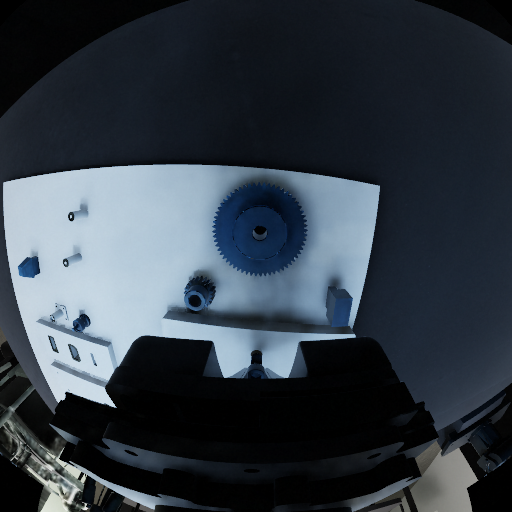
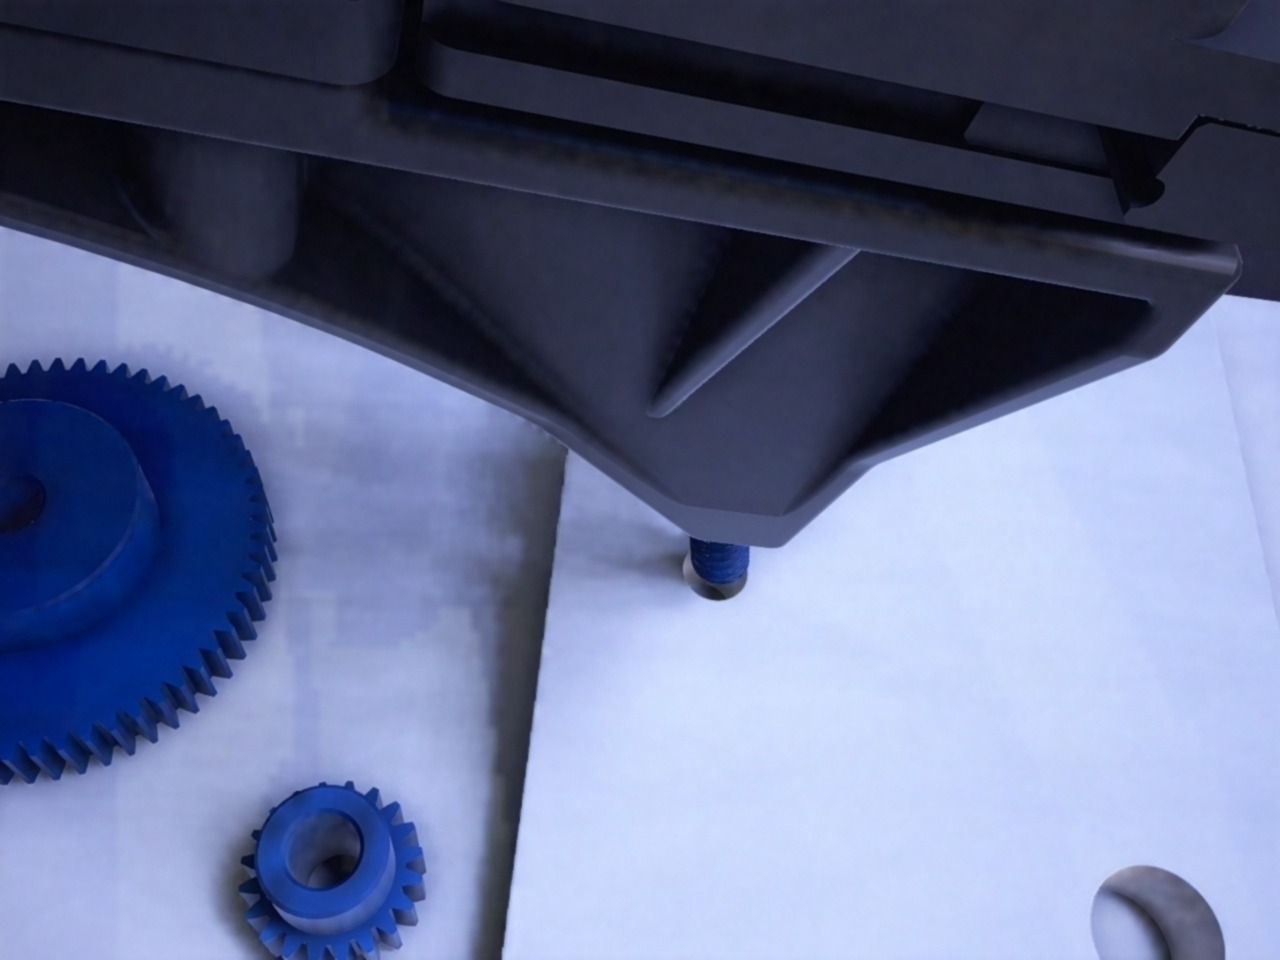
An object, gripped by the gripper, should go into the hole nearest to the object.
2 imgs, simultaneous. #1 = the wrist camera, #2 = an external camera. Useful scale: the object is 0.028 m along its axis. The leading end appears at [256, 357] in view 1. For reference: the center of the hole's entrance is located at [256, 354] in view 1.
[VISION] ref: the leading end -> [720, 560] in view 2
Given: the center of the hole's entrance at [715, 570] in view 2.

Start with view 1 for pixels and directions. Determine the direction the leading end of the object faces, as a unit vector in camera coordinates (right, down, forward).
[0.02, -0.08, 1.00]
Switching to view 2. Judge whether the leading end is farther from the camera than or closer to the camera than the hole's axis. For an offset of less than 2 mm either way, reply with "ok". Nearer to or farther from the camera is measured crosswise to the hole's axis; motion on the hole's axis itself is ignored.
ok
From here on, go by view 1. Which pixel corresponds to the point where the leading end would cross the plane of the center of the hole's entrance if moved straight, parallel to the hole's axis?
[256, 354]
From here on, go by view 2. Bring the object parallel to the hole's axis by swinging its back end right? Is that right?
yes
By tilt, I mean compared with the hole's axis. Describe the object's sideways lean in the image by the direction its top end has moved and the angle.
Left, 10°
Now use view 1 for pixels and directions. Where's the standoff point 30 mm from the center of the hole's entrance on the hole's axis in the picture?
[255, 381]
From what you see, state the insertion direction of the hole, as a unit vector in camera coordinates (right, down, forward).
[0.03, -0.25, 0.97]
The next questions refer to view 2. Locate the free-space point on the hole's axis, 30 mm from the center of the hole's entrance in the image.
[755, 460]
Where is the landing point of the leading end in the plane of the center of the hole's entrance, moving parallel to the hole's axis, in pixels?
[716, 569]
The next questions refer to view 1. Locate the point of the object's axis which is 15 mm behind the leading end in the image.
[256, 367]
